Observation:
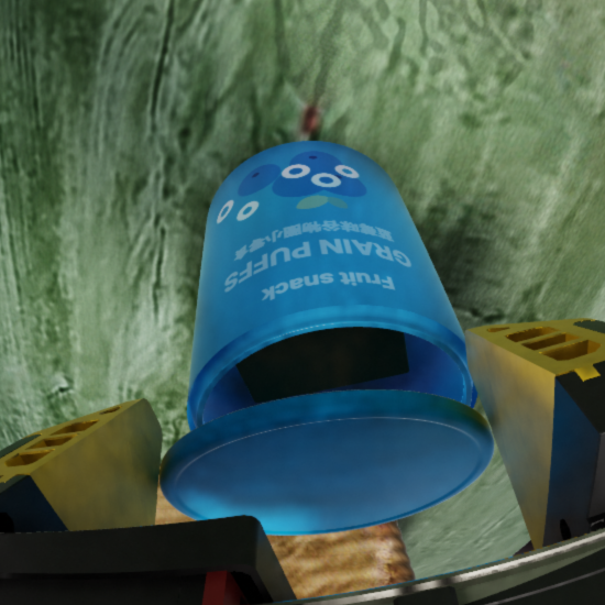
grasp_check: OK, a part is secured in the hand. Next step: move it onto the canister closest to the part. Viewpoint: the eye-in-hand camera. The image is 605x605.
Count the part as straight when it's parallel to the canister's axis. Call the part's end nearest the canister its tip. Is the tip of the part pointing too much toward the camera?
Yes
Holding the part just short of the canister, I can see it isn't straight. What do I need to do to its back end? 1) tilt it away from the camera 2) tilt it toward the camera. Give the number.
2
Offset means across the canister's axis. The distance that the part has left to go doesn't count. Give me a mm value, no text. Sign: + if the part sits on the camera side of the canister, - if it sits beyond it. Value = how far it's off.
-1.7
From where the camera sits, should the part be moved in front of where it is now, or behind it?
in front
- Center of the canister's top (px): (337, 425)
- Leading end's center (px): (328, 474)
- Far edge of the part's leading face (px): (336, 520)
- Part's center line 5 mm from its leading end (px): (330, 489)
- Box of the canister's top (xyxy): [196, 322, 471, 493]
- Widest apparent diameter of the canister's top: 278 px
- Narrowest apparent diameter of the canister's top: 168 px
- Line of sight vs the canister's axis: 54 degrees
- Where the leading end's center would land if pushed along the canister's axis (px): (322, 430)
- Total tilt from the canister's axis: 9 degrees
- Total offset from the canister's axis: 5.3 mm
